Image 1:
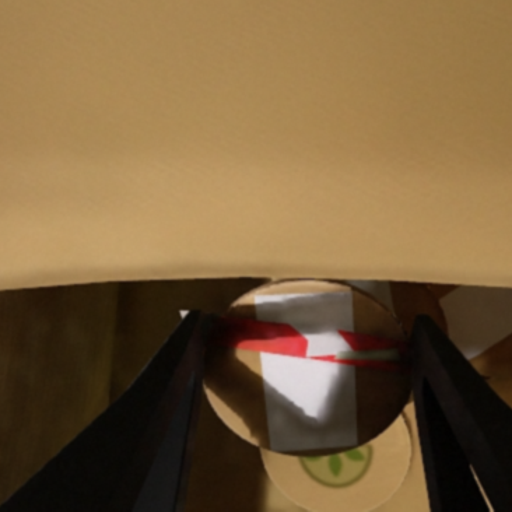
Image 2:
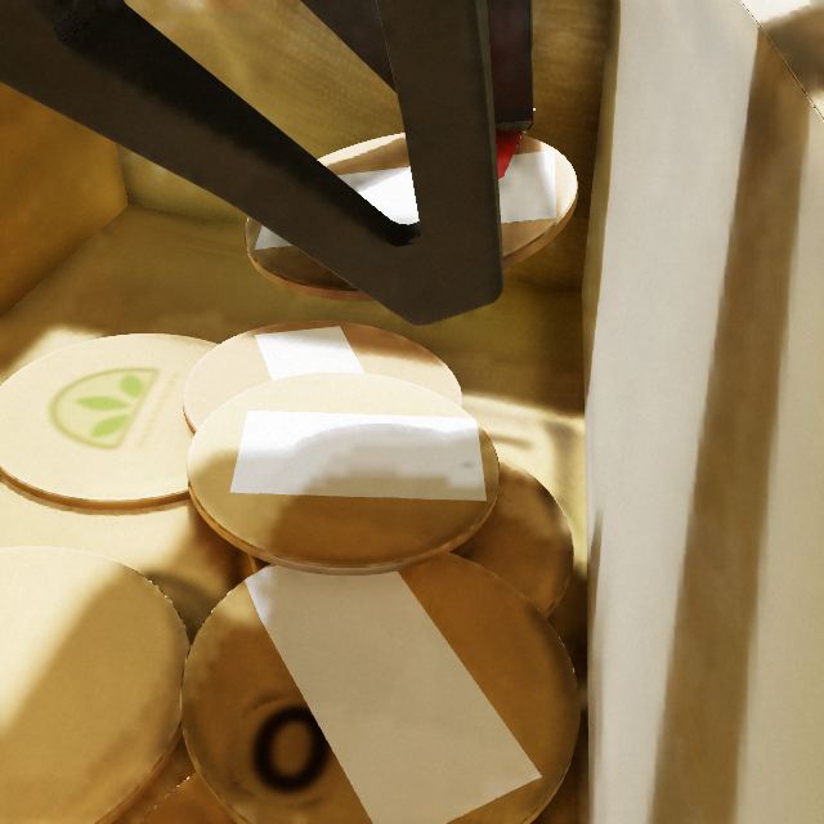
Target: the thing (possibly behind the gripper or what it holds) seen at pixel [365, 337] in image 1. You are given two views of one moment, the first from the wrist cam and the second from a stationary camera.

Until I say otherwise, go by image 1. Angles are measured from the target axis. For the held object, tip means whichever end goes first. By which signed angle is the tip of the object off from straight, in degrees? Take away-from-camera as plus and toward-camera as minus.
-13°
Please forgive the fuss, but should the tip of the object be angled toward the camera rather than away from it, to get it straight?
No
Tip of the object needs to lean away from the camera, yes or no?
Yes
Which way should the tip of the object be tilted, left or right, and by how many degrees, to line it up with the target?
Right, 6 degrees
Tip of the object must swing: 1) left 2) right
2
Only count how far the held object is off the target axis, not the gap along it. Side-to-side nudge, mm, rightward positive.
16.7 mm
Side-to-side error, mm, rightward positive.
-16.7 mm
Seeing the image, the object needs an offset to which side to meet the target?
The right
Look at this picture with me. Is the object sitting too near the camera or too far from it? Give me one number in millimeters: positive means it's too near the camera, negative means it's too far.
+5.4 mm
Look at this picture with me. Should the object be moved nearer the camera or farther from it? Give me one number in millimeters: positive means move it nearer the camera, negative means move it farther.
-5.4 mm
